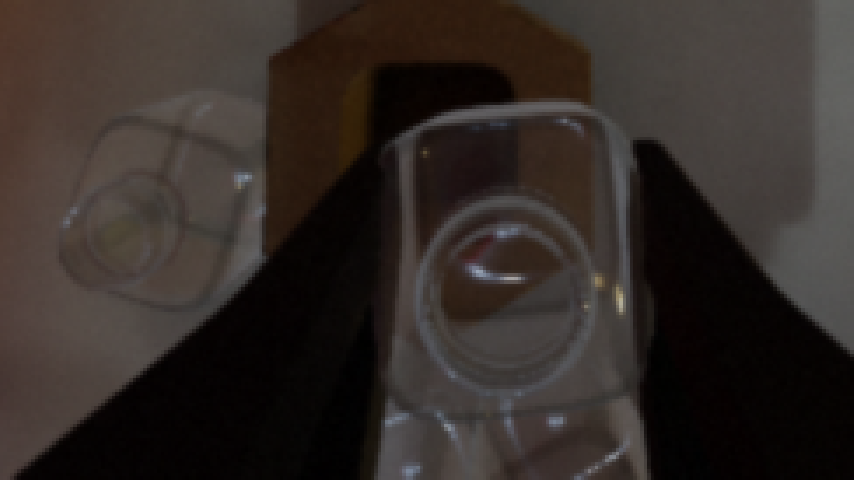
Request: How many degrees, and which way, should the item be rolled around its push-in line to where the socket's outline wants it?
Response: 4.9° clockwise.
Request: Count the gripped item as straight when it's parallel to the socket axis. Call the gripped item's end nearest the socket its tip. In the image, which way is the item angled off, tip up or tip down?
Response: Tip down
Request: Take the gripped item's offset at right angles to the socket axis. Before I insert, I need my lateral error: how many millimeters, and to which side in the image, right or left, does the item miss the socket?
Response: 15.5 mm, right
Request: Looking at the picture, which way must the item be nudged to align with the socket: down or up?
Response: Up
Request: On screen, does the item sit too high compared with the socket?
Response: No
